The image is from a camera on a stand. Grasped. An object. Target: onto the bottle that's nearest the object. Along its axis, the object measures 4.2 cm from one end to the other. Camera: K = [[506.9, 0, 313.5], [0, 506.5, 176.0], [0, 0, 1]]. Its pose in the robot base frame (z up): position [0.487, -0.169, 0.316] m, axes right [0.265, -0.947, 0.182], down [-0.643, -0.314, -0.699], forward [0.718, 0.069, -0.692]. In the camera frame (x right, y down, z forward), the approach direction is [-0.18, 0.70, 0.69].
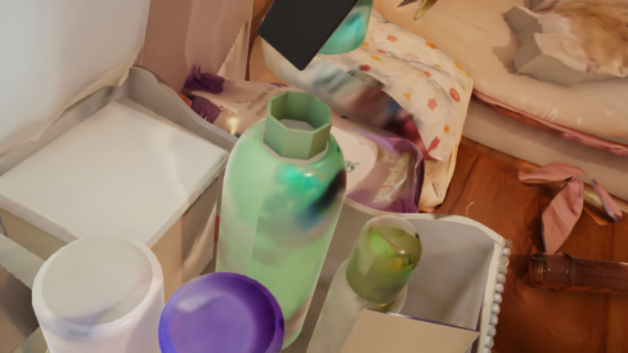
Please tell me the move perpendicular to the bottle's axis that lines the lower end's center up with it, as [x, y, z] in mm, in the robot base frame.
[-15.8, 0.0, 0.0]

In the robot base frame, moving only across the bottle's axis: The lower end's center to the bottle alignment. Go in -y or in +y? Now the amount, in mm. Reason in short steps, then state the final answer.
Move right ≈ -2.5 mm, along [0.16, -0.99, 0.00]
Move away from the camera ≈ -15.6 mm, along [0.99, 0.16, 0.00]
y: -2.5 × -0.99 + -15.6 × 0.16 = 0.0 mm
Final answer: 0.0 mm

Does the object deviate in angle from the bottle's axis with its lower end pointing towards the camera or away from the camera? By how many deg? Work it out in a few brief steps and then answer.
Lower end at (323,30)
10 mm back along its center line: (326,6)
If it were straight, that would be at (328,6)
The difference has a component of 0.8 px towards the camera
At about 1.21 px/mm, that's 0.8 / 1.21 = 0.7 mm
Its top leans asin(0.7 / 10) = 4° that way, so its lower end points away from the camera
Final answer: Away, 4°

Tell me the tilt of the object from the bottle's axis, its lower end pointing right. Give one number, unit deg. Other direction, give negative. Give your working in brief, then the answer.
Lower end at (323,30)
10 mm back along its center line: (326,6)
If it were straight, that would be at (328,6)
The difference has a component of 2.0 px left
At about 2.68 px/mm, that's 2.0 / 2.68 = 0.7 mm
Its top leans asin(0.7 / 10) = 4° that way, so its lower end points right
Final answer: +4

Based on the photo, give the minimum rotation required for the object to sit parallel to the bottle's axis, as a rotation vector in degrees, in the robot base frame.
[4, 4, 0]

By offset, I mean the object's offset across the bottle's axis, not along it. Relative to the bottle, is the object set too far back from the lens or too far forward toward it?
Too far back from the lens, 15.6 mm.

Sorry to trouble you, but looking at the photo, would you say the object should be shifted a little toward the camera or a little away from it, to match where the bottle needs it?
toward

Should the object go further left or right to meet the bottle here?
left

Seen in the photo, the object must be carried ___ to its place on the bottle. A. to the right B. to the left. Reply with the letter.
B

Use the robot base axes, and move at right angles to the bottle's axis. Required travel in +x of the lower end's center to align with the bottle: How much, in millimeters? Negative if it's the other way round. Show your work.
Move right ≈ -2.5 mm, along [0.16, -0.99, 0.00]
Move away from the camera ≈ -15.6 mm, along [0.99, 0.16, 0.00]
x: -2.5 × 0.16 + -15.6 × 0.99 = -15.8 mm
Final answer: -15.8

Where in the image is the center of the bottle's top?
(299,111)

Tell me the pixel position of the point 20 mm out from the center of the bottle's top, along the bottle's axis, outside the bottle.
(308,69)

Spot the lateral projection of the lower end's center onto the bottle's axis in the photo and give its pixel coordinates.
(312,48)

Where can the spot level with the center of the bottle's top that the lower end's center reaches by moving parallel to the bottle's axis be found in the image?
(310,90)

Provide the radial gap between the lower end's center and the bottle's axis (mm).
15.8 mm
